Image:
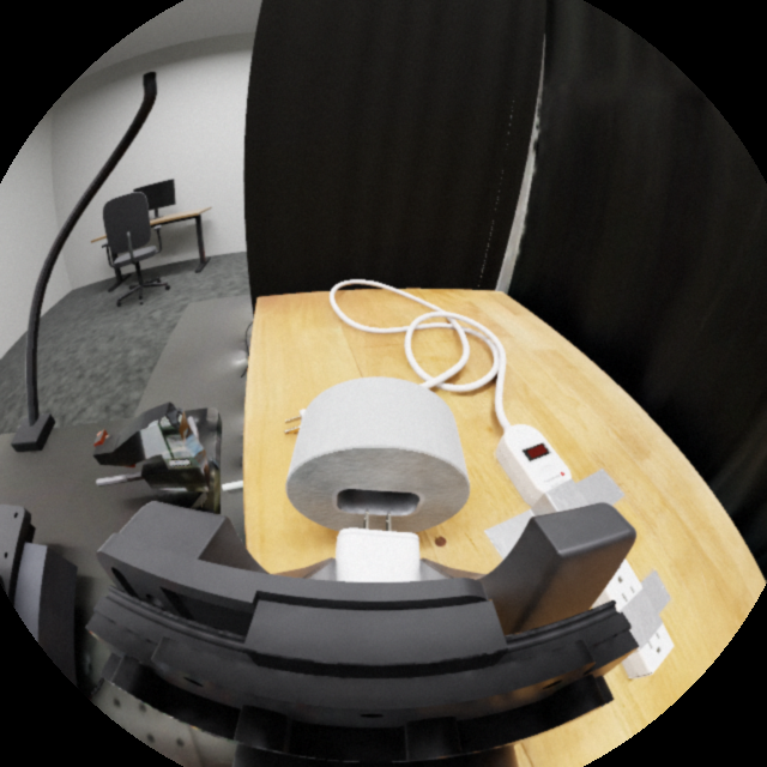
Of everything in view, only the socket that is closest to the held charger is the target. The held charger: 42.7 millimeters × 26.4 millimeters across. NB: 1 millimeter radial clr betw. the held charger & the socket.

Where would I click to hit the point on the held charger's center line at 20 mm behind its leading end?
(377, 545)
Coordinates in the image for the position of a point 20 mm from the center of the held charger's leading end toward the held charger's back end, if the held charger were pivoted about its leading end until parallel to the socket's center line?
(377, 545)
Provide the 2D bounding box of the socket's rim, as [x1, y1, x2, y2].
[337, 488, 419, 515]
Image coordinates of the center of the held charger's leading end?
(377, 513)
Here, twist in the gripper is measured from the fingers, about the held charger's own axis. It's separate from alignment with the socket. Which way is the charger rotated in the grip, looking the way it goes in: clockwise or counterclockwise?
clockwise
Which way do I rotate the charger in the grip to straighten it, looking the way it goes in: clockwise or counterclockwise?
counterclockwise
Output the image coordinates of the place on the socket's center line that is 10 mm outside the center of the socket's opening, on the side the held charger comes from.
(377, 519)
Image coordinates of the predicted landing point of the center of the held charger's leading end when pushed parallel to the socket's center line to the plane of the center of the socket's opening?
(377, 509)
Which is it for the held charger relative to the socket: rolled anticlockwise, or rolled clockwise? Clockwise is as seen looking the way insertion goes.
Clockwise
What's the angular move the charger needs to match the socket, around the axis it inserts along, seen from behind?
8 degrees counterclockwise
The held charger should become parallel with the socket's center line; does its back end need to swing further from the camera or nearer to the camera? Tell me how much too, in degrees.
1° nearer
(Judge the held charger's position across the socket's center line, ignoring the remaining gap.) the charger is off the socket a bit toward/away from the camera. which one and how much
away, 7.8 mm
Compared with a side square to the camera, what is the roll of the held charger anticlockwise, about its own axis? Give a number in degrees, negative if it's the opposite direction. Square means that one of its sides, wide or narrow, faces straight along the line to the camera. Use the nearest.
-14
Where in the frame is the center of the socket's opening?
(377, 503)
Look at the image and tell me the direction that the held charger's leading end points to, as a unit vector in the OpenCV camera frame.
[-0.01, -0.64, 0.76]
